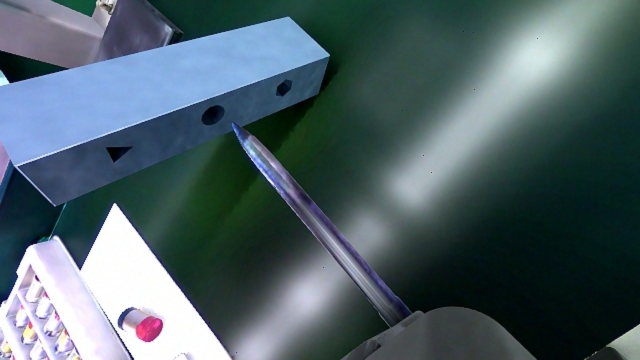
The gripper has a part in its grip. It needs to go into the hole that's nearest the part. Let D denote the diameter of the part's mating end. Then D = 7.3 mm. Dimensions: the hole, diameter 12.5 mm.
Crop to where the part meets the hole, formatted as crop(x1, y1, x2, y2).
crop(160, 70, 270, 180)
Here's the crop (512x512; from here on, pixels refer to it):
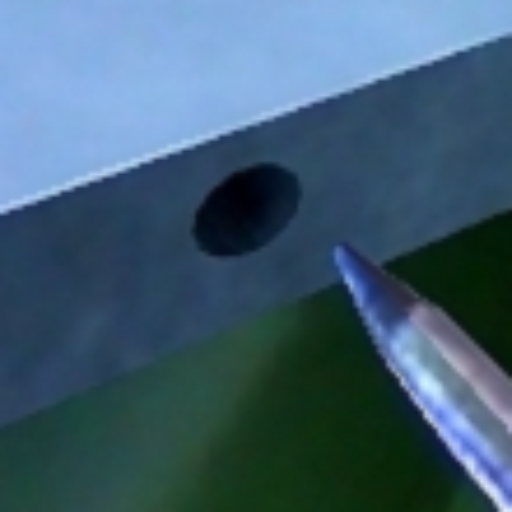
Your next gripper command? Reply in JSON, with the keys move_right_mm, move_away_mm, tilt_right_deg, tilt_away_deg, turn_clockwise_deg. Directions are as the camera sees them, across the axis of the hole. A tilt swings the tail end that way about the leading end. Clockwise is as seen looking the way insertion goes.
{"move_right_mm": -4.7, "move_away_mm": 1.7, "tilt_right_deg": 0, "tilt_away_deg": 1, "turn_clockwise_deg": 0}
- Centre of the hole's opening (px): (248, 212)
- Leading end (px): (341, 250)
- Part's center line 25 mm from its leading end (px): (489, 423)
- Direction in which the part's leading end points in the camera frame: [-0.64, -0.71, 0.29]
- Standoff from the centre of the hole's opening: 11 mm
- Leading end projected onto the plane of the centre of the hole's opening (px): (278, 176)
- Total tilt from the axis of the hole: 1 degree
